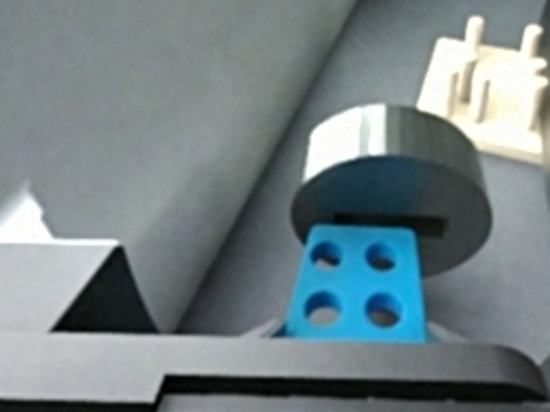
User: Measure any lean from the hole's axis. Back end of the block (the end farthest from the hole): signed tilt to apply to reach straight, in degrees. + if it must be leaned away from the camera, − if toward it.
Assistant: 8.2°
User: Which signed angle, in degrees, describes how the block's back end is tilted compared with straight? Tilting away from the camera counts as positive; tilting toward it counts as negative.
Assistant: -8.2°
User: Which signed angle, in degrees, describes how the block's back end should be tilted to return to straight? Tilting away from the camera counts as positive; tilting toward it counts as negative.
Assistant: +8.2°
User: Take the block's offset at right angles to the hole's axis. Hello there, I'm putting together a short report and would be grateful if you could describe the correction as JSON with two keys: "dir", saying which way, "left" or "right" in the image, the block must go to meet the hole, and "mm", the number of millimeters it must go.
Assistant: {"dir": "right", "mm": 11}
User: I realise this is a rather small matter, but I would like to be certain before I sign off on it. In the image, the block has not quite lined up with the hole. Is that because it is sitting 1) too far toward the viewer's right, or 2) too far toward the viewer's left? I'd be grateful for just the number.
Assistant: 2
